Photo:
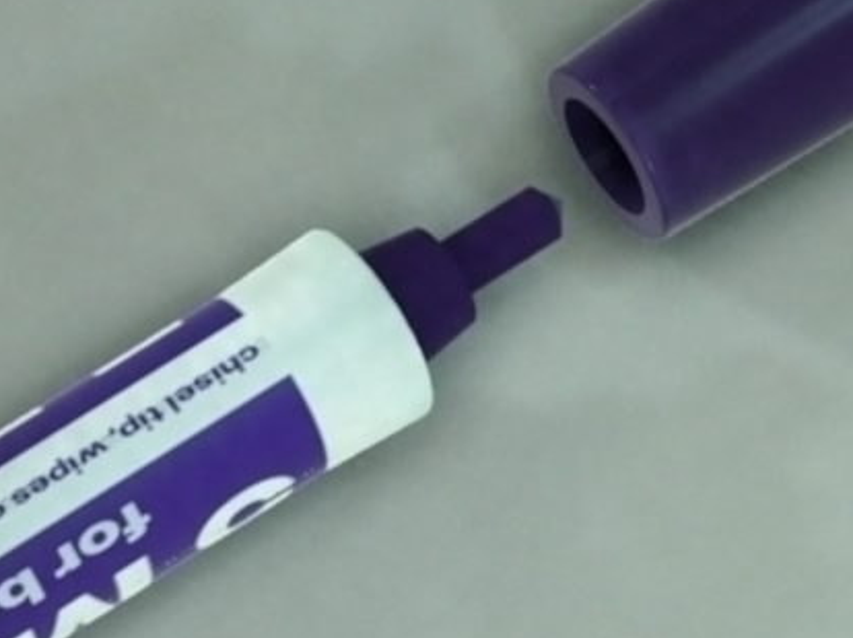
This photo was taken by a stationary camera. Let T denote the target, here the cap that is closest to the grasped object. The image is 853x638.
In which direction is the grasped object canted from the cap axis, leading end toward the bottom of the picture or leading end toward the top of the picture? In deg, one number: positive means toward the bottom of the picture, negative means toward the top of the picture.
+1
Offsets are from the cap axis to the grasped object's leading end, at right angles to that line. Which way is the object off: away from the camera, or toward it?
toward
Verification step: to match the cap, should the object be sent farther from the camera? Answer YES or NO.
YES
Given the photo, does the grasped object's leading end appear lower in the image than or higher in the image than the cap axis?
lower
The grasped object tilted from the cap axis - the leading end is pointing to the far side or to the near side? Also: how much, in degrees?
far side, 4°
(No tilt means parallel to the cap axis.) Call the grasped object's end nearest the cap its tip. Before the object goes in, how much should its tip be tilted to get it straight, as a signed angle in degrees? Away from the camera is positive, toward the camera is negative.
-4°
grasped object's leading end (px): [562, 200]
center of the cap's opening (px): [604, 156]
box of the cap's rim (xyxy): [563, 97, 645, 215]
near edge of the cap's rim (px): [621, 145]
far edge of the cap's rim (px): [587, 168]
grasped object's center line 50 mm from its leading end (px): [45, 526]
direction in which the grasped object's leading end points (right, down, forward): [0.80, -0.54, 0.25]
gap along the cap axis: 6 mm
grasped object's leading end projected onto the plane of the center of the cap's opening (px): [619, 163]
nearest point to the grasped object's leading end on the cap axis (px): [548, 193]
